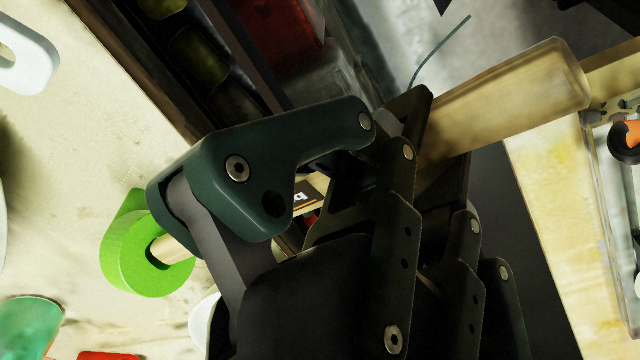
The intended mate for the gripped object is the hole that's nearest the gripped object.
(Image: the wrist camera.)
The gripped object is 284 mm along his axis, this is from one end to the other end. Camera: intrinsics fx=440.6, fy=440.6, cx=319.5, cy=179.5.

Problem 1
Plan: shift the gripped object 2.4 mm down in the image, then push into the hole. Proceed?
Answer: No. Swing the gripped object's rear end 14.2° down in the image and 9.8° farther from the camera, pivoting on its leading end. Then make that move, and guide it straight in.
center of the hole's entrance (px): [161, 254]
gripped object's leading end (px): [164, 251]
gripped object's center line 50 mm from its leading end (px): [197, 236]
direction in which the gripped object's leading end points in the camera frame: [-0.67, 0.30, 0.68]
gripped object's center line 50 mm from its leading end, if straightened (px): [206, 257]
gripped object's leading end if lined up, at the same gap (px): [165, 254]
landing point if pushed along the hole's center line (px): [160, 250]
